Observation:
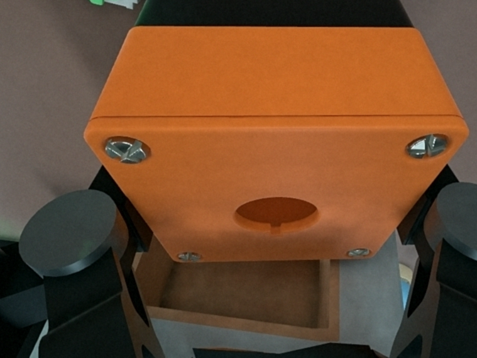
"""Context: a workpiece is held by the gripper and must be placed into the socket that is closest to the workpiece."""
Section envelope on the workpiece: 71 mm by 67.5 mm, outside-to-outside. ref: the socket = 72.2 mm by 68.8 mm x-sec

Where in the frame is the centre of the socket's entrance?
(243, 221)

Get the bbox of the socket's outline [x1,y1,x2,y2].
[123, 145, 331, 332]

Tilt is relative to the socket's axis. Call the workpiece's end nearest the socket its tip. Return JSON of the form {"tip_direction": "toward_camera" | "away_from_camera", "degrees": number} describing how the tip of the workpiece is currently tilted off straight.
{"tip_direction": "away_from_camera", "degrees": 2}

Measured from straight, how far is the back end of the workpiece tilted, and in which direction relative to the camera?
2°, toward the camera

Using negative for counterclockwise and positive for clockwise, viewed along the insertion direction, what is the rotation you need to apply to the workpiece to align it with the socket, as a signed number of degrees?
+9°

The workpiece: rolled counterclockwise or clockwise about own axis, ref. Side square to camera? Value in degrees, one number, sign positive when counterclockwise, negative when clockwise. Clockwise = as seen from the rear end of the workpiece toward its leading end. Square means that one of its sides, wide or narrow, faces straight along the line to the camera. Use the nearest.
2

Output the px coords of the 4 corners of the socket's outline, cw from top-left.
(184, 145), (331, 162), (328, 332), (123, 302)

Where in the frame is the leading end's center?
(273, 178)

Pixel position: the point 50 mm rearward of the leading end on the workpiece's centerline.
(274, 97)

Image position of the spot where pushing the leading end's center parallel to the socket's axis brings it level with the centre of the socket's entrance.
(273, 190)

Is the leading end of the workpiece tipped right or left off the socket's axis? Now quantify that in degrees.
0°

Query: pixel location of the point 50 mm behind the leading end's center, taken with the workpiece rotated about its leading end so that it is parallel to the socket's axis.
(273, 93)

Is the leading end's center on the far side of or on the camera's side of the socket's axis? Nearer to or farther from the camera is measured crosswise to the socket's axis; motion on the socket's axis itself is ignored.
far side

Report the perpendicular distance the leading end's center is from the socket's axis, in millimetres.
19.1 mm
